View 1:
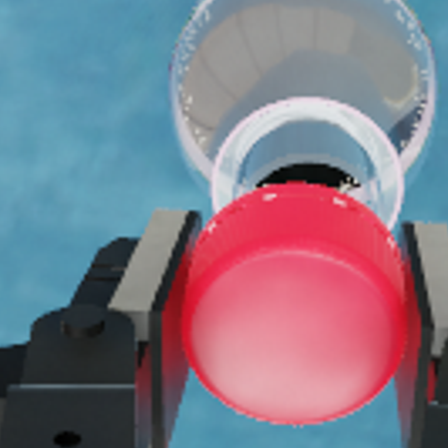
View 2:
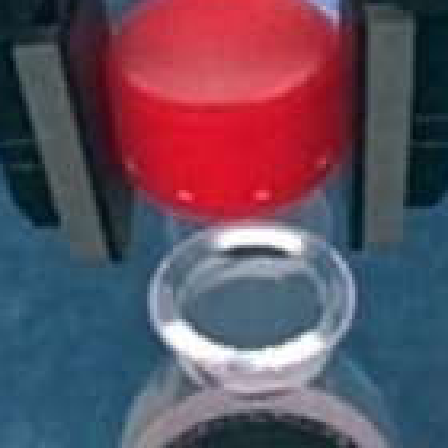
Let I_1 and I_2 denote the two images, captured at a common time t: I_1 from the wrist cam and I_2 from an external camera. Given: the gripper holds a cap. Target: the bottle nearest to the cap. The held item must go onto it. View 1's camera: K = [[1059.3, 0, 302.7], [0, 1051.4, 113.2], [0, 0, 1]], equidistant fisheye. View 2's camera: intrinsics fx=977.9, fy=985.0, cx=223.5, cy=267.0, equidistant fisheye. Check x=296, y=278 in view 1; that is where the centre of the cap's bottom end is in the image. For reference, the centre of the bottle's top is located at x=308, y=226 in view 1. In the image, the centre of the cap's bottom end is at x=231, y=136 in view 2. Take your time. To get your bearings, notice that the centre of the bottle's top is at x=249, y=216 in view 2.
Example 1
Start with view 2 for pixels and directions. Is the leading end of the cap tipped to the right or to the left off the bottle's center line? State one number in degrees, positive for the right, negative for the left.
1
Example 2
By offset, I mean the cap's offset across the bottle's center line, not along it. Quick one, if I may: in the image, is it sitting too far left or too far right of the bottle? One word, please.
left
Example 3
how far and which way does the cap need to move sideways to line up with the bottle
1.9 mm right
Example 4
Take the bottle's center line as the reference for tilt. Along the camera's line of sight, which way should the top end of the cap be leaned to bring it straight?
Away from the camera
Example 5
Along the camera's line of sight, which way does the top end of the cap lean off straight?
Toward the camera
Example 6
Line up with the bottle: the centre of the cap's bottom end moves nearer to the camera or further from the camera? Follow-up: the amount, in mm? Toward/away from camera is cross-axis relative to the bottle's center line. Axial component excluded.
further, 1.4 mm
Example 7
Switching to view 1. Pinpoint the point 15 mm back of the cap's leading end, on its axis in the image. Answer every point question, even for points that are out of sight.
x=293, y=334
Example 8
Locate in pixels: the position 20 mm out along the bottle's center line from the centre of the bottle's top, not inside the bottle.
x=310, y=280
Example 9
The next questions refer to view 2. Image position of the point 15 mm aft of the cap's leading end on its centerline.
x=223, y=49
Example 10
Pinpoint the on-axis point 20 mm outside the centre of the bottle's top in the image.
x=244, y=108
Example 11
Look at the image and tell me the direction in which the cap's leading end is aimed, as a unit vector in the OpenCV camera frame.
[0.07, 0.64, 0.77]
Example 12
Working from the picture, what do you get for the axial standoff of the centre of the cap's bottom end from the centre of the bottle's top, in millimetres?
16.4 mm
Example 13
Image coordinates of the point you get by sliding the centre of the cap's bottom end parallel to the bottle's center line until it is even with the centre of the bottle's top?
x=236, y=224
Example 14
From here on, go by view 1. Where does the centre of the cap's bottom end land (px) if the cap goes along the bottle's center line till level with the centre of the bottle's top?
x=296, y=234
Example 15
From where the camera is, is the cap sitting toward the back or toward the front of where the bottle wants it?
back
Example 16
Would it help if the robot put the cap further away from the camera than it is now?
No
